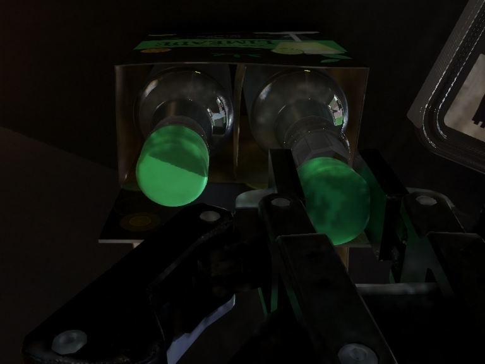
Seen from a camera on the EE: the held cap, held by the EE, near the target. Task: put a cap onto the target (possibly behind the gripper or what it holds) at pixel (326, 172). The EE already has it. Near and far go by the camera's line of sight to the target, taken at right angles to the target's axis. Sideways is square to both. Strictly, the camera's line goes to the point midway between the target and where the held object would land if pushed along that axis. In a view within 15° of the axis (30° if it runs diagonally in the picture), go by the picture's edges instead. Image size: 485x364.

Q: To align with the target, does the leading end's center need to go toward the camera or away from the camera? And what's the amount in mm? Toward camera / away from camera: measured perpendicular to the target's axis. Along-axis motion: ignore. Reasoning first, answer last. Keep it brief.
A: Leading end at (322,192), target at (326,172)
Gap along the axis ≈ 9.9 mm
Pushed straight on, it lands at (317,180)
Its miss has a component of 3.9 px away from the camera
Scale that way ≈ 2.48 px/mm
Offset = 3.9 / 2.48 = 1.6 mm
=> Toward, 1.6 mm
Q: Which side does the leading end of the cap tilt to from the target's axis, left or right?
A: Left
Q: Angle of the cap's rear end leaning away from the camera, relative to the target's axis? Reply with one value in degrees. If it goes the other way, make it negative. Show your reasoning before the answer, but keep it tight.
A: Leading end at (322,192)
10 mm back along its center line: (328,200)
If it were straight, that would be at (328,206)
The difference has a component of 4.8 px toward the camera
At about 2.69 px/mm, that's 4.8 / 2.69 = 1.8 mm
Its rear end leans asin(1.8 / 10) = 10° that way, so its leading end points away from the camera
=> -10
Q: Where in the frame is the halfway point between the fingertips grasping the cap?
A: (320,175)
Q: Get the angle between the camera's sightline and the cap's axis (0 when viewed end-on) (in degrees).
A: 19 degrees
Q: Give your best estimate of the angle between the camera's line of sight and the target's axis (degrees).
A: 26 degrees
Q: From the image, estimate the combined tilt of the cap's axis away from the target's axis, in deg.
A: 11 degrees
